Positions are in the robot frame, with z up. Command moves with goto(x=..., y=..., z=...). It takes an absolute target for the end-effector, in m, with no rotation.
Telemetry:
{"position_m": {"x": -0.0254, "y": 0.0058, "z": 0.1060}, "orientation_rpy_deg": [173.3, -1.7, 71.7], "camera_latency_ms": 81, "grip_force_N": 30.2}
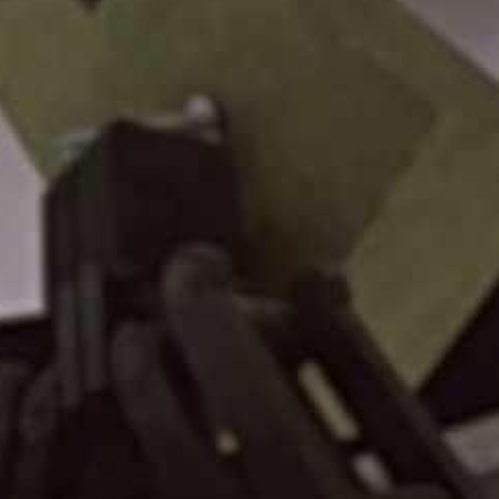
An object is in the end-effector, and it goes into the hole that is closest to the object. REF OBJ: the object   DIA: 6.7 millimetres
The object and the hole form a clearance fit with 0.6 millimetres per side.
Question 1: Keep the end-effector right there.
goto(x=-0.0254, y=0.0058, z=0.1060)
